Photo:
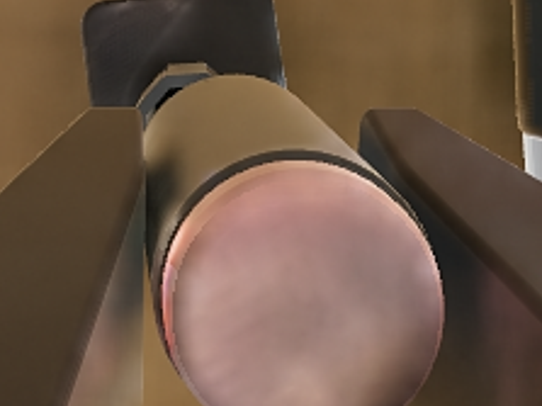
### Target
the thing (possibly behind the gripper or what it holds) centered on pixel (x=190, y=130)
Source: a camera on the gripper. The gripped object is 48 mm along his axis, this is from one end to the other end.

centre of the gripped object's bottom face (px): [234, 173]
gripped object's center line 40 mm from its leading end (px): [290, 282]
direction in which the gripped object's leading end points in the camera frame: [0.00, 0.02, 1.00]
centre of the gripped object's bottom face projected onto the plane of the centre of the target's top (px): [224, 143]
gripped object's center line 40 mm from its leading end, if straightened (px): [258, 244]
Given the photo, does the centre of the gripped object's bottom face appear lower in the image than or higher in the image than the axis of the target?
lower
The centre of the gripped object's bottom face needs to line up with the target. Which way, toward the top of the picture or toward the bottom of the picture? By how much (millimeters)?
up, 1 mm
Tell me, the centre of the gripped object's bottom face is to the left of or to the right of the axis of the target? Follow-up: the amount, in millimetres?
right, 4 mm
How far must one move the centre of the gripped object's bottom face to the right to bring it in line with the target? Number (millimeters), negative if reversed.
-4
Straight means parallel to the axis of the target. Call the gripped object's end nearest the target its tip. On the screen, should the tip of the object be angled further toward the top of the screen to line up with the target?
No
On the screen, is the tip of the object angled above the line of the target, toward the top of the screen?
Yes
